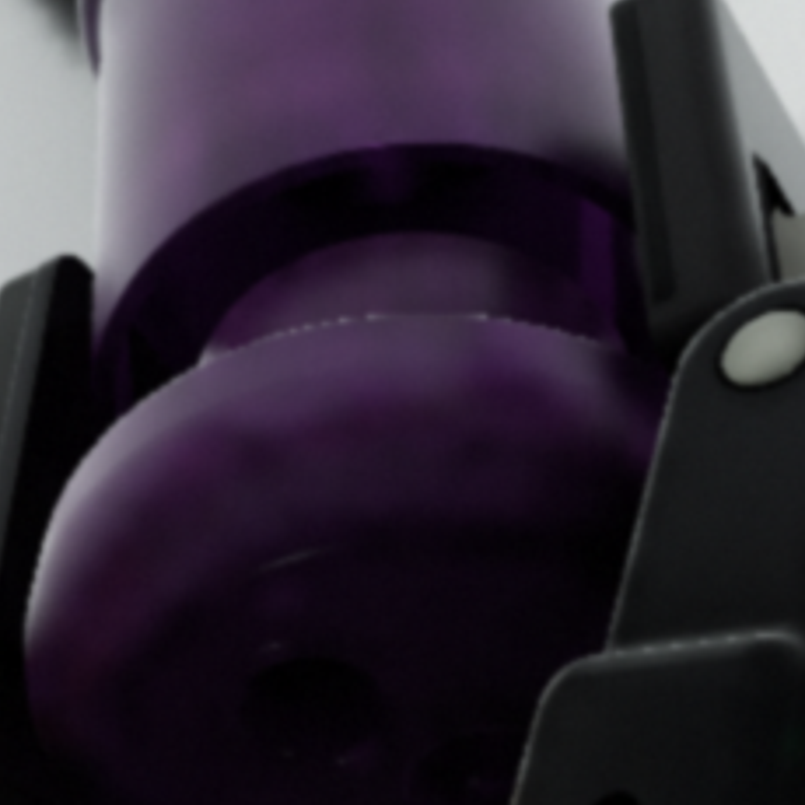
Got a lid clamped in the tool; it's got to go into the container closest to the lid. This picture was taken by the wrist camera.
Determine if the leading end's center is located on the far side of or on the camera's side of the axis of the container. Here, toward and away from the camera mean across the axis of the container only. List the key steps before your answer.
Leading end at (414, 407), container at (408, 403)
Gap along the axis ≈ 3.1 mm
Pushed straight in, it lands at (410, 377)
Its miss has a component of 25.6 px towards the camera
Scale that way ≈ 11.23 px/mm
Offset = 25.6 / 11.23 = 2.3 mm
So: Camera's side

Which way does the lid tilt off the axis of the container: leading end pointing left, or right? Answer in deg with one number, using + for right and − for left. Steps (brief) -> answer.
Leading end at (414, 407)
30 mm back along its center line: (423, 761)
If it were straight, that would be at (460, 757)
The difference has a component of 37.6 px left
At about 17.77 px/mm, that's 37.6 / 17.77 = 2.1 mm
Its rear end leans asin(2.1 / 30) = 4° that way, so its leading end points right
So: 4
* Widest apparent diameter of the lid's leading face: 440 px
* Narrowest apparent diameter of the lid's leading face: 329 px
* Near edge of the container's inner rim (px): (377, 165)
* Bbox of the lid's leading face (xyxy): [195, 232, 634, 562]
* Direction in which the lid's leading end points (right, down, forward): [-0.02, -0.65, 0.76]
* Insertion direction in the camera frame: [-0.09, -0.64, 0.76]
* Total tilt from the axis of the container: 4°
